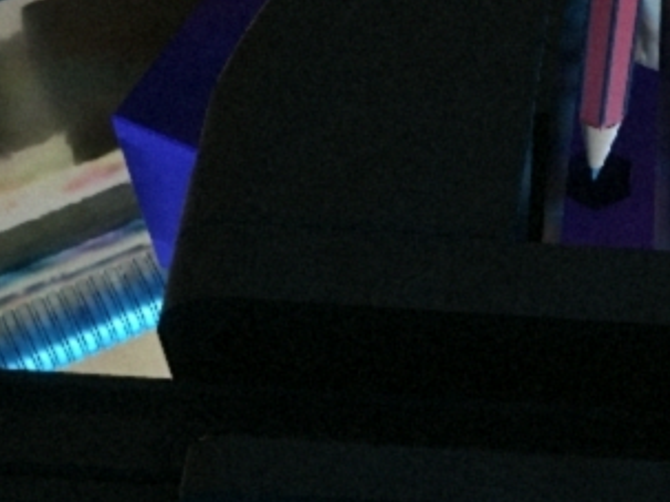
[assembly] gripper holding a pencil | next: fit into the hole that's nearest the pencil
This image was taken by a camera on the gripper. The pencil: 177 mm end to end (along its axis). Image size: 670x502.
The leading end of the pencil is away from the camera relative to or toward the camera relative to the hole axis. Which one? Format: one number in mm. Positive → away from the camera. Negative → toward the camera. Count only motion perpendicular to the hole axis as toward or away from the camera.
-0.8
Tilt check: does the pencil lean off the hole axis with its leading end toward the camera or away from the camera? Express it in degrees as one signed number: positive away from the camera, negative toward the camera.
7
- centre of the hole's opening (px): [596, 177]
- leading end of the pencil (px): [593, 178]
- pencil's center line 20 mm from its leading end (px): [601, 109]
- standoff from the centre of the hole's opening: 0.9 mm
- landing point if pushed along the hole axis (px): [593, 181]
